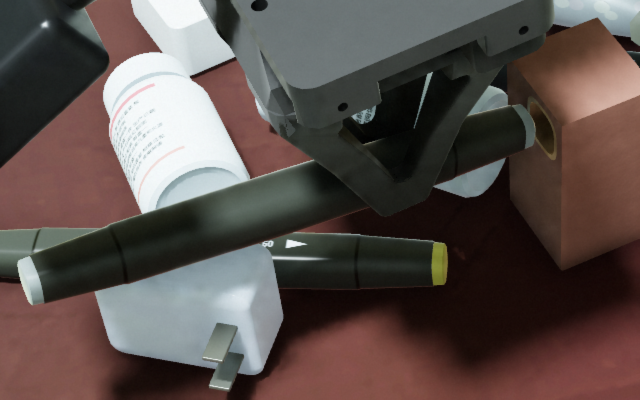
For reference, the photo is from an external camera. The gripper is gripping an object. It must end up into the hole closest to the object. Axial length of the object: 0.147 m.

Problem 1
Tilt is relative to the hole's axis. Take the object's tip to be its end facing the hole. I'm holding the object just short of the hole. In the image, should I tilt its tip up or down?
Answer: Up
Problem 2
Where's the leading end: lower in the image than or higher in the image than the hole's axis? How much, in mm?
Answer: 2.5 mm higher
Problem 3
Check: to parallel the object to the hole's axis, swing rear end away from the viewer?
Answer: Yes
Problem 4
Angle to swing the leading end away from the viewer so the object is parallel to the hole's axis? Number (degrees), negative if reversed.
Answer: -3
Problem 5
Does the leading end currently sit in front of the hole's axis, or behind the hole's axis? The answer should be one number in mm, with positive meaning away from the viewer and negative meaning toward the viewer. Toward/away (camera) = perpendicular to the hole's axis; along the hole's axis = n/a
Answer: +1.9
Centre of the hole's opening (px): x=541, y=128
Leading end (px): x=527, y=124
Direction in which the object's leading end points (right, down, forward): [0.92, -0.29, 0.26]
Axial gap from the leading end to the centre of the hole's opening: 3.0 mm
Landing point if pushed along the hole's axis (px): x=536, y=120
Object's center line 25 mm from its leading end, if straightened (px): x=447, y=156
